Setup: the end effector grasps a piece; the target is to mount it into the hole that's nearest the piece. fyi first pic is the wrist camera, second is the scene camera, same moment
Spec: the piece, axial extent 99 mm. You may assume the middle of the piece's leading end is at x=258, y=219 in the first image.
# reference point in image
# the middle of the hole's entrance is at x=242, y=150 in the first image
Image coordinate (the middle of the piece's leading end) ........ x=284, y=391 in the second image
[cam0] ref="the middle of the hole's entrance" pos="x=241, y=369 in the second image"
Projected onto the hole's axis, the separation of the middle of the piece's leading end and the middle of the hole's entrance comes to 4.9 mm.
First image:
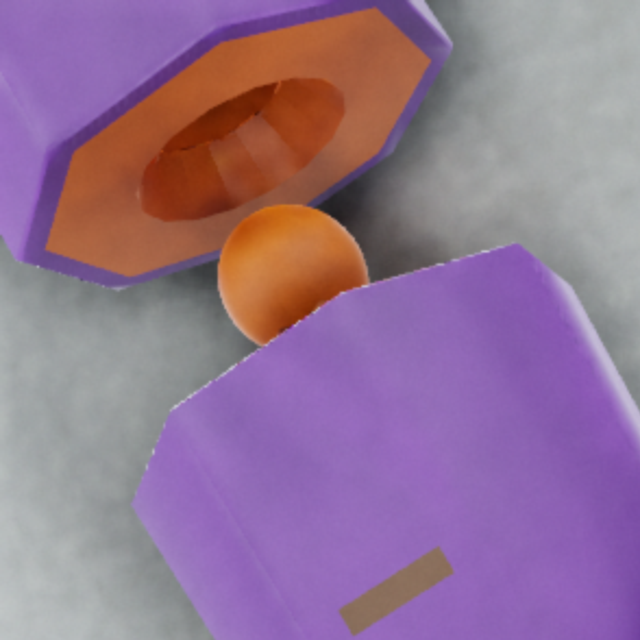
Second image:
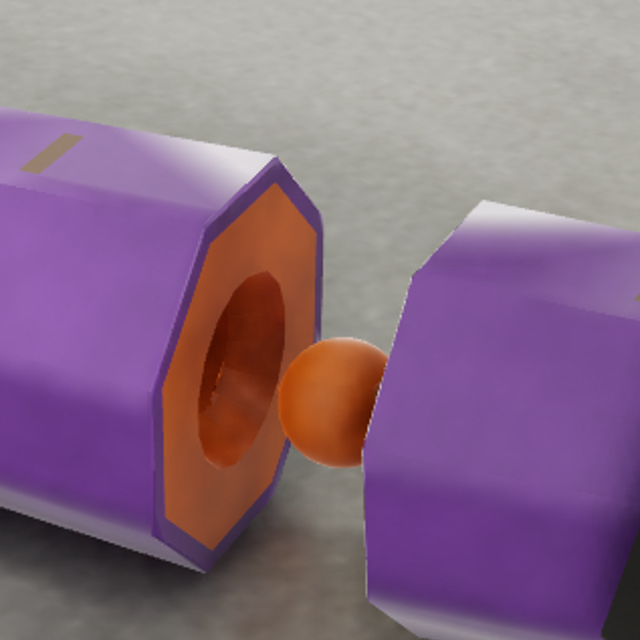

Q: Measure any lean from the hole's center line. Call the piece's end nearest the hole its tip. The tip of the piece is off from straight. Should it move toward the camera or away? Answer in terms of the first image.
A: toward

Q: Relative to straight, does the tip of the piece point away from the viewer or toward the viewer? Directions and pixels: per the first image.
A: away

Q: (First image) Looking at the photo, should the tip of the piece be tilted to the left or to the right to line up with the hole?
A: To the left.

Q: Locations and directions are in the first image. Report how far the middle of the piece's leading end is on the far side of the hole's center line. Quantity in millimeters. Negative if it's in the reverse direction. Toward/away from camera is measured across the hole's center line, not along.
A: +0.3
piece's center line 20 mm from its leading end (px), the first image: x=389, y=446
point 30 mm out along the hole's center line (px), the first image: x=453, y=492
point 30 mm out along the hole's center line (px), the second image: x=568, y=456
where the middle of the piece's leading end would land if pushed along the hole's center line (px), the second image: x=233, y=377
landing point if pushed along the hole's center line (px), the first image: x=224, y=163

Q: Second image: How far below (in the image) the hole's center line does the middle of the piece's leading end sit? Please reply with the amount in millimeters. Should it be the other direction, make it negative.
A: +0.9

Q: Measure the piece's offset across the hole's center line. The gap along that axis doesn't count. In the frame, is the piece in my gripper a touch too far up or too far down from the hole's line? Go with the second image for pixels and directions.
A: down

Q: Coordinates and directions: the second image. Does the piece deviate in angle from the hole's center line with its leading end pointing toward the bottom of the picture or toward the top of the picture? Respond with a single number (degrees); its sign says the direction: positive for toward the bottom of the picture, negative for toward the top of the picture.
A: +3

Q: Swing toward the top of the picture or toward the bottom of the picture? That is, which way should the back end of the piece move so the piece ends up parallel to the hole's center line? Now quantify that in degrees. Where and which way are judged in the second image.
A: 3° down
